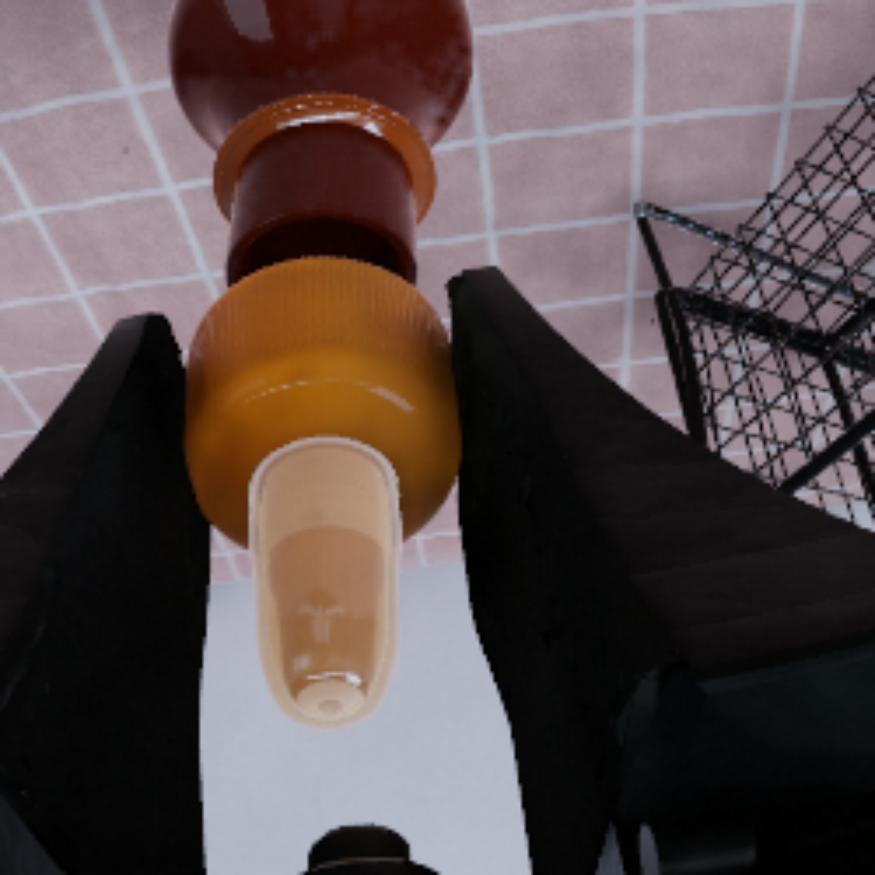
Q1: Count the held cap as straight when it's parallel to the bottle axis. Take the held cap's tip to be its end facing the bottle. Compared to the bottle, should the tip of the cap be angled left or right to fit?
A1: Right.
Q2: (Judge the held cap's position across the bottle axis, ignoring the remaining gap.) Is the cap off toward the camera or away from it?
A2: away
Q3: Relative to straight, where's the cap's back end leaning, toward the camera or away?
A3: It's leaning toward the camera.
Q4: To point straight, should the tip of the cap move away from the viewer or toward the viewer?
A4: toward
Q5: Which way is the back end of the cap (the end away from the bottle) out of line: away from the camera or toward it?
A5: Toward it
